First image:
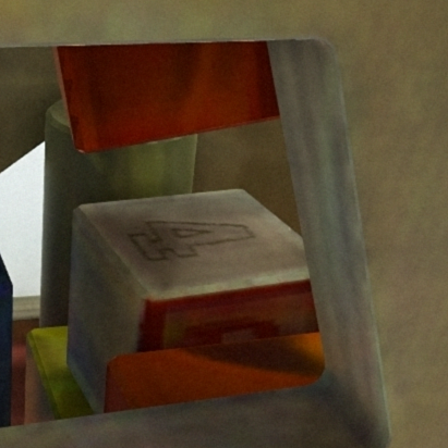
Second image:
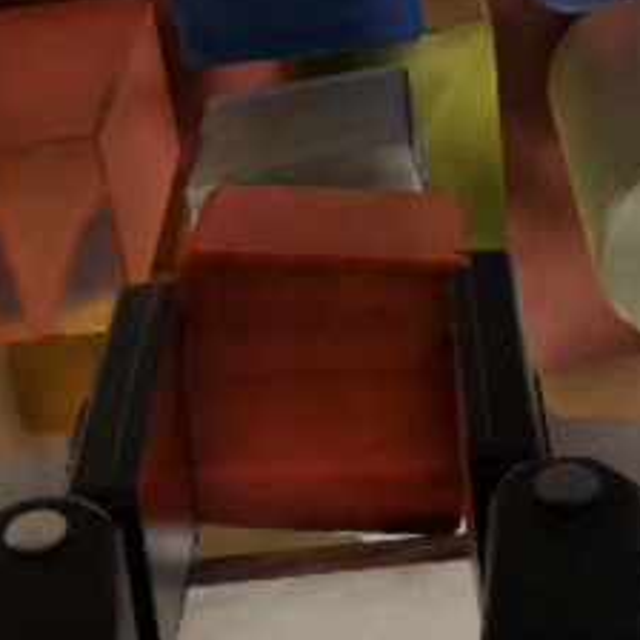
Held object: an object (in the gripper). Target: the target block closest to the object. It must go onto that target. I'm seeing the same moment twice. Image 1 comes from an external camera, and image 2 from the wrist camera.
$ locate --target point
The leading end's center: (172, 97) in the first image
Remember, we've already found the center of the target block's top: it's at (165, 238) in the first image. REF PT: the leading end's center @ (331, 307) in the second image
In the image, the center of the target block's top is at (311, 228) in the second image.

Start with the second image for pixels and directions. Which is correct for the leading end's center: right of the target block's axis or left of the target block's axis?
Right
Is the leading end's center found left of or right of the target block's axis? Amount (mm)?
3 mm right
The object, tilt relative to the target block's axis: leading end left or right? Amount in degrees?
1° right
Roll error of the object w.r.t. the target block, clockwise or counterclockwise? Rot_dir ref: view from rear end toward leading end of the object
Clockwise
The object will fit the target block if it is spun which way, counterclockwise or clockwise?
counterclockwise
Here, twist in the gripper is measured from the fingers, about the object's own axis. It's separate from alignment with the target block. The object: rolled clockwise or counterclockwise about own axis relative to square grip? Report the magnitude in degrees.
7° clockwise
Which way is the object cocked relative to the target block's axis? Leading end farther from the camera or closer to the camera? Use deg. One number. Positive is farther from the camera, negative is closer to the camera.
12
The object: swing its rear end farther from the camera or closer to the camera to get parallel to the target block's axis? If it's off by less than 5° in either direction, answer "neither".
Farther
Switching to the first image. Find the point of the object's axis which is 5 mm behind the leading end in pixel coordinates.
(168, 62)
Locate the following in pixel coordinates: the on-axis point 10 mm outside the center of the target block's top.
(171, 172)
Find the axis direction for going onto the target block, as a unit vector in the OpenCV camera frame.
[-0.06, 0.91, 0.41]
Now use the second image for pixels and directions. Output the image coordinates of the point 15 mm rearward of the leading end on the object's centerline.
(327, 351)
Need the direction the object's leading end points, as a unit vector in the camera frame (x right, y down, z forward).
[0.03, -0.20, 0.98]
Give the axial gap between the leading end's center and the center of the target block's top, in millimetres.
20
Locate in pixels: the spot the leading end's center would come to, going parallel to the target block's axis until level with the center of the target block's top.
(333, 228)
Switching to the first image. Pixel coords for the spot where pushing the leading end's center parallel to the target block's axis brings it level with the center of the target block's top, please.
(161, 229)
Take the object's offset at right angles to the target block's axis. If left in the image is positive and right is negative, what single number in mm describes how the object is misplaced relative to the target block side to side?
+1 mm
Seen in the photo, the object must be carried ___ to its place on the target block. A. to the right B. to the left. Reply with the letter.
A
